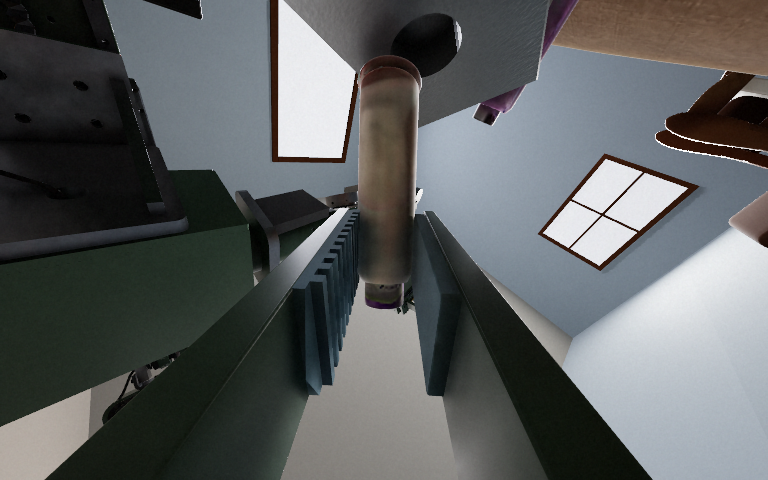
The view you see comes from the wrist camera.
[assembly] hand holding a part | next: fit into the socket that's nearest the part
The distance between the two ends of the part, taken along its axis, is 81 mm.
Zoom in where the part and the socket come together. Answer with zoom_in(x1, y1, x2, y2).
zoom_in(180, 0, 610, 430)
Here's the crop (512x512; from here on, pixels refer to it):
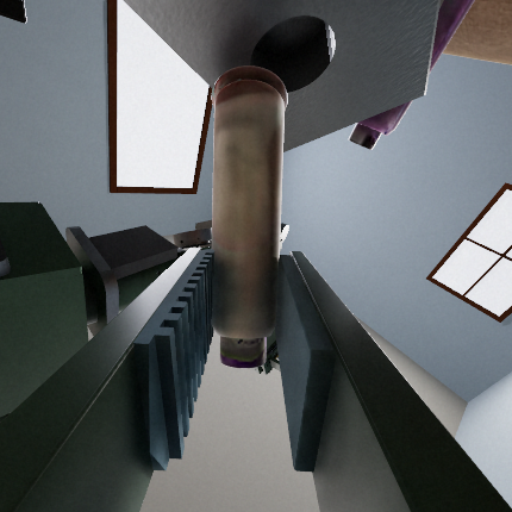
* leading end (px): (249, 97)
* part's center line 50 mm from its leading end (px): (245, 258)
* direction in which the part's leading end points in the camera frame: [0.03, -1.00, 0.02]
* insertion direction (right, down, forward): [-0.13, -0.99, 0.03]
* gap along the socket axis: 8.0 mm
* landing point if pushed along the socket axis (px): (246, 72)
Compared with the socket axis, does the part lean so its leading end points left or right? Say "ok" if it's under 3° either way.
right
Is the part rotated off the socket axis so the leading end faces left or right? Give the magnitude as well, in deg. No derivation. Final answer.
right, 8.8°
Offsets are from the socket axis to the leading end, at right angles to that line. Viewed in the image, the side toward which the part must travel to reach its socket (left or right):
Right
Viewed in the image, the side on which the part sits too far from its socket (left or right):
Left
